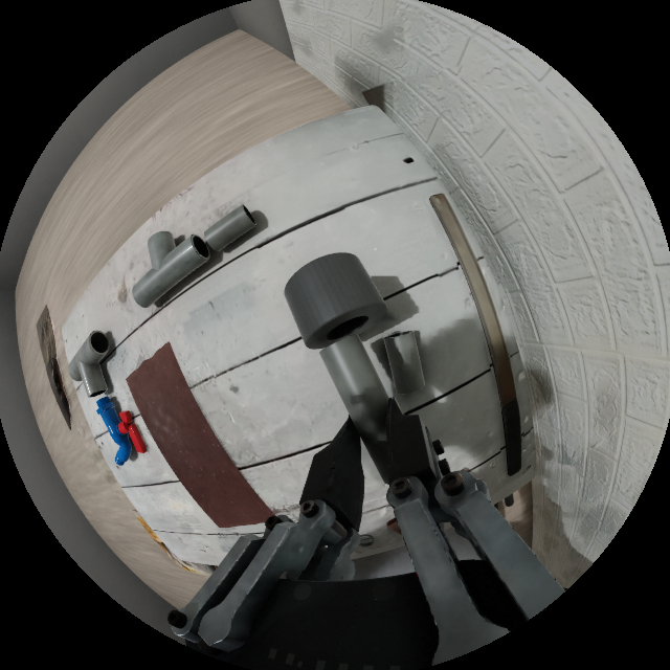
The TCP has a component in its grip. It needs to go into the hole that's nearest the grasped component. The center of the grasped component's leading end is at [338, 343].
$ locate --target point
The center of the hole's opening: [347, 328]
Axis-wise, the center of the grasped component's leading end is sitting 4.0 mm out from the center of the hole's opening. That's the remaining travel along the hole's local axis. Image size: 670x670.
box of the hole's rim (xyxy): [325, 315, 368, 340]
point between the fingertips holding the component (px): [373, 407]
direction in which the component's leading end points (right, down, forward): [-0.44, -0.89, 0.15]
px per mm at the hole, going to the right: 2.0
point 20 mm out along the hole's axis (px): [365, 364]
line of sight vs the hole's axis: 74.2 deg
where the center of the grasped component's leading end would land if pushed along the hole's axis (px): [335, 336]
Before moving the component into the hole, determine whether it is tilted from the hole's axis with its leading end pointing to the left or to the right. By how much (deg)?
left, 0.5 deg
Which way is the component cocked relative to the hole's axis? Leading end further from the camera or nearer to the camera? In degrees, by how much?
nearer, 7.0 deg
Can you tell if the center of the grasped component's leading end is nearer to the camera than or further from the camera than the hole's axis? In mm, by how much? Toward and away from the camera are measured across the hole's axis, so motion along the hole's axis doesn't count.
further, 3.2 mm
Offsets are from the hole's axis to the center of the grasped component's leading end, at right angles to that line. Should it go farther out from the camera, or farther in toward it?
Farther in toward the camera, 3.2 mm.
